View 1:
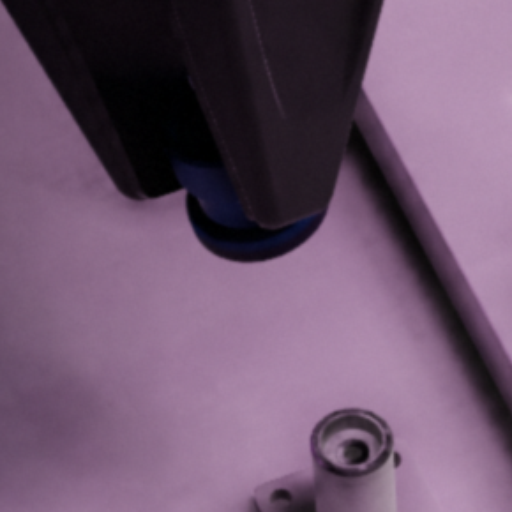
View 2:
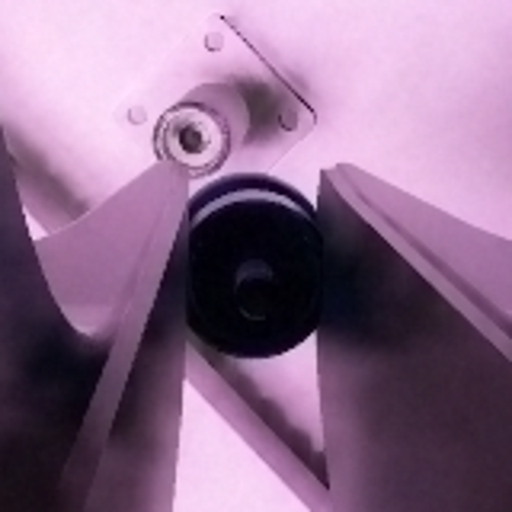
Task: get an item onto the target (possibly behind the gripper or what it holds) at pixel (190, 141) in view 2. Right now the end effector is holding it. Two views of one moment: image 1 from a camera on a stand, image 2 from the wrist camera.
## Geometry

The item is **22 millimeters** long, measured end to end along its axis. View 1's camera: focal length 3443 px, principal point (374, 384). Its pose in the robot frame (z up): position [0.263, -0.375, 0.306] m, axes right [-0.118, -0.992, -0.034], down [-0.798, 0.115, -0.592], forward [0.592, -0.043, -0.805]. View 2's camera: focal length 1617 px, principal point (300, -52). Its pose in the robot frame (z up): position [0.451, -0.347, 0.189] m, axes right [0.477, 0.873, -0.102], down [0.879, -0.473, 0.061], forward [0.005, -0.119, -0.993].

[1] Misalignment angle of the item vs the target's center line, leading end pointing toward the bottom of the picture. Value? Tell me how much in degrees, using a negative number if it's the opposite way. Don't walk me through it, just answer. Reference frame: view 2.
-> 5
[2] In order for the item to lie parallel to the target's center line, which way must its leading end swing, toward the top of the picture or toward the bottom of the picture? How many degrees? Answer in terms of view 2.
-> up, 5°
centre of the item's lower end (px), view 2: (247, 249)
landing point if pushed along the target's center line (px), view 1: (278, 380)
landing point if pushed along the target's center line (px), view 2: (283, 184)
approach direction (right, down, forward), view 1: [0.03, 0.59, 0.81]
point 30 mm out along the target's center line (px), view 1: (339, 254)
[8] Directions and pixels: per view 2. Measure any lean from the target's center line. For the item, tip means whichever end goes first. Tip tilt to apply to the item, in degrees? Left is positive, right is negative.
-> -10°
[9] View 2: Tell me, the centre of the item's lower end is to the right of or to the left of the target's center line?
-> right
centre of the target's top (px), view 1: (351, 439)
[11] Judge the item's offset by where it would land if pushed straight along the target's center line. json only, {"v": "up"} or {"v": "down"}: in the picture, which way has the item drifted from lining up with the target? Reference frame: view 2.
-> {"v": "down"}
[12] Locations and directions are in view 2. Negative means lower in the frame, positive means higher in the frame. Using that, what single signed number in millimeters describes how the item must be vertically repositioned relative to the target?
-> +4.3 mm
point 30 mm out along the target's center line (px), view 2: (131, 204)
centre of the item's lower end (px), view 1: (262, 208)
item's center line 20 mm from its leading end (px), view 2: (257, 293)
